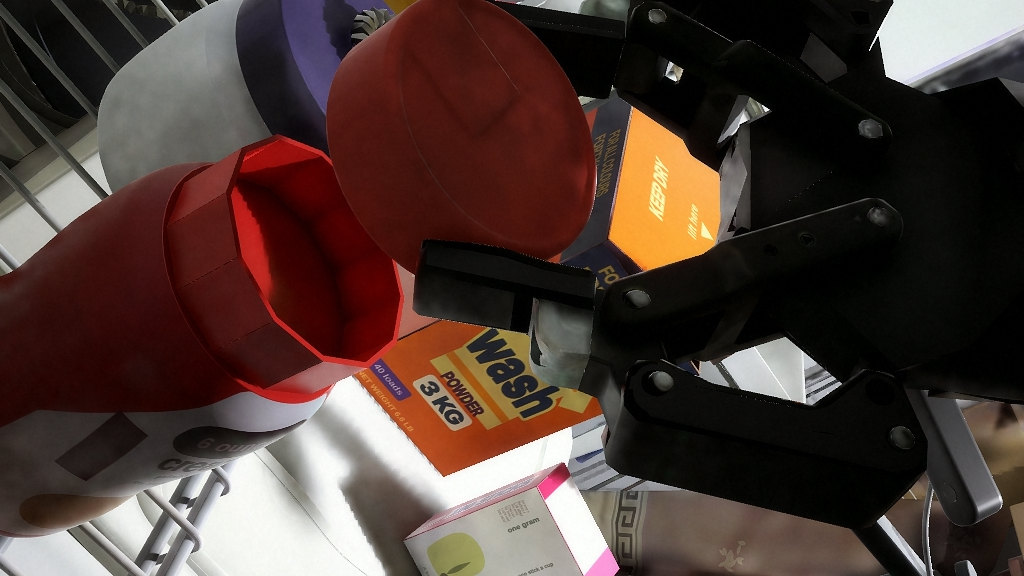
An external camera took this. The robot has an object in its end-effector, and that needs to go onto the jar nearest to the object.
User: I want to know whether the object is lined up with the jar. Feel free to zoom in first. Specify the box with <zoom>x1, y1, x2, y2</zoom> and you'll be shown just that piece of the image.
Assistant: <zoom>190, 0, 670, 480</zoom>
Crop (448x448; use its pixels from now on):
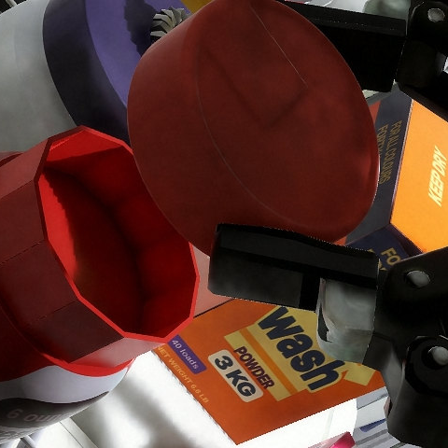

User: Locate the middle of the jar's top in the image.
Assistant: [124, 232]

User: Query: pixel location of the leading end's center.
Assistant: [231, 150]

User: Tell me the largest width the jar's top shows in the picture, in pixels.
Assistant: 235 px

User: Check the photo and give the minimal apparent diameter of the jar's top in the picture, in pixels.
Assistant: 130 px

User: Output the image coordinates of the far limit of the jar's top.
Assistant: [176, 203]

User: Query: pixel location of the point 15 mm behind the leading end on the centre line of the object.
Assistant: [271, 126]

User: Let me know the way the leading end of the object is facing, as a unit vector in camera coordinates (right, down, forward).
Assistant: [-0.68, 0.31, 0.67]

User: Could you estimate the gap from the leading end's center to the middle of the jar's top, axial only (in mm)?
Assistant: 27 mm

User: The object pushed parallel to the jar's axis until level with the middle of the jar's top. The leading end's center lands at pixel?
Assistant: [149, 195]

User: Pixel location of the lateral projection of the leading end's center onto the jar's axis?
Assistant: [211, 186]

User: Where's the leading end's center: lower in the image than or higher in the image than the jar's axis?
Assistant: Higher

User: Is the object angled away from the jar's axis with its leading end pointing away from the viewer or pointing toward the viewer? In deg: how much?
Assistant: Away, 16 degrees

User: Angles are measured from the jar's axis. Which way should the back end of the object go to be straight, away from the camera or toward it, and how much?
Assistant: Away from the camera, 16 degrees.

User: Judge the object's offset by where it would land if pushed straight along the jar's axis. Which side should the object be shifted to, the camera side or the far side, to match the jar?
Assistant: The camera side, 18 mm.

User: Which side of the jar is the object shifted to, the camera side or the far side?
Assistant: The far side, 18 mm.
